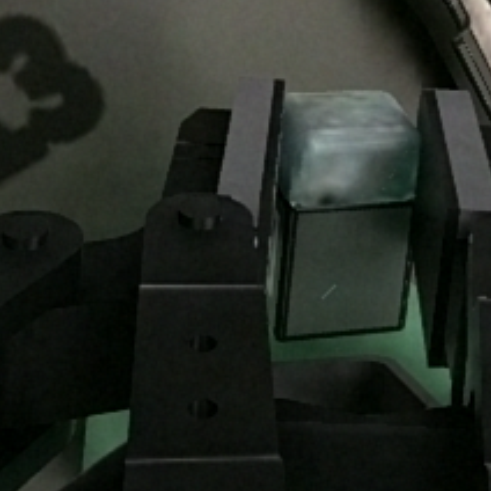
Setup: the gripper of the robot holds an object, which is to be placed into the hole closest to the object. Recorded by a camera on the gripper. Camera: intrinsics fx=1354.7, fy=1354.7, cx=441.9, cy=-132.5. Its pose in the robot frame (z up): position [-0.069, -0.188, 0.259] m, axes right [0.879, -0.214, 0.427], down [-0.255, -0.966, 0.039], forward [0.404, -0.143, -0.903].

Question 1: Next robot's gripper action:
Tilt the object's tail end 13 degrees away from the viewer, pivoting on its leading end. Roll it 3 degrees anticlockwise, as seen from its tail end. Move the object 2.1 mm to the right and 6.3 mm toward the viewer. Then slide it straight in.
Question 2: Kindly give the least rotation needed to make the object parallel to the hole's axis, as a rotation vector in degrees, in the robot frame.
[-12, 4, -4]
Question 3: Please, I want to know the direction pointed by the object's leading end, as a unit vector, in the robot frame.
[-0.25, -0.94, -0.22]
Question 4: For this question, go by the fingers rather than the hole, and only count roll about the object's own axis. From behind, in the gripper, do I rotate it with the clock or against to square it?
with
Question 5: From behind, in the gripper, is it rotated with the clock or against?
against
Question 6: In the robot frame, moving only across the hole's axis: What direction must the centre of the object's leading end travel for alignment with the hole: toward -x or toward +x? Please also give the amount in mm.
-x, 0.4 mm
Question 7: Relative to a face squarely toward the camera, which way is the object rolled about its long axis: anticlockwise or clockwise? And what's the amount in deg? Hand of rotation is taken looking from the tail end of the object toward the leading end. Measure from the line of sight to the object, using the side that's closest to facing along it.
anticlockwise, 18 degrees
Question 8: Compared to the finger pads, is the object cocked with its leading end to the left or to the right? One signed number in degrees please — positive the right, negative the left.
0
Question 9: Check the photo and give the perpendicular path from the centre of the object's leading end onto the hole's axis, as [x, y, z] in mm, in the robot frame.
[-0.4, 0.2, 6.6]
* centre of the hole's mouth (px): [334, 388]
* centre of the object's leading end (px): [326, 308]
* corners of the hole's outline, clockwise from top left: [242, 368], [379, 359], [429, 409], [281, 422]
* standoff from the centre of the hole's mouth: 9.5 mm
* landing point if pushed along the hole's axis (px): [321, 371]
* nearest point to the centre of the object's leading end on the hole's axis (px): [340, 323]
